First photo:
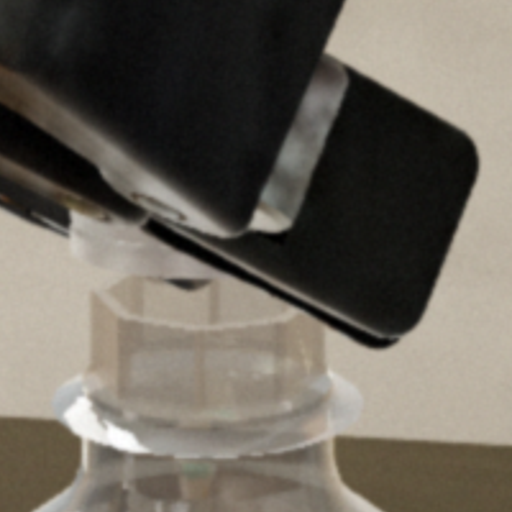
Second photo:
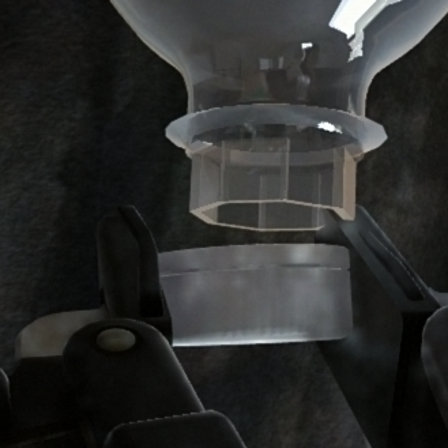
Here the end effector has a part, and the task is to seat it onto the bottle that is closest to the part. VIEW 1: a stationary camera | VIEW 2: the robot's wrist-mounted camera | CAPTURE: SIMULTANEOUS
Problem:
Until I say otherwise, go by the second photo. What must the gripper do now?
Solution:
Tilt the part's rear end 5° left and 4° closer to the camera, pivoting on its leading end. Shift the part 3.8 mm right and 3.1 mm farther from the camera. Then guide it straight on.
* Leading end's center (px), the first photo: (215, 249)
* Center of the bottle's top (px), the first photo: (207, 291)
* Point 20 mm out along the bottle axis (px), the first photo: (206, 101)
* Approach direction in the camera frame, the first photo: [0.00, 0.96, 0.29]
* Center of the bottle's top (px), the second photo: (272, 216)
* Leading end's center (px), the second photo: (243, 254)
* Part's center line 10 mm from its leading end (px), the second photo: (247, 326)
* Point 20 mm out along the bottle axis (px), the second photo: (267, 357)
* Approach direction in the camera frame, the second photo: [0.06, -0.98, 0.16]
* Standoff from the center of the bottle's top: 6.2 mm
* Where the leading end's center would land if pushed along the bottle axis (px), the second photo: (245, 211)
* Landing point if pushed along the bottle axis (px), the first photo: (215, 308)
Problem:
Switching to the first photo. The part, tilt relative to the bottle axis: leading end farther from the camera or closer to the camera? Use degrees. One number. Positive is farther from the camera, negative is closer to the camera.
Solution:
-7
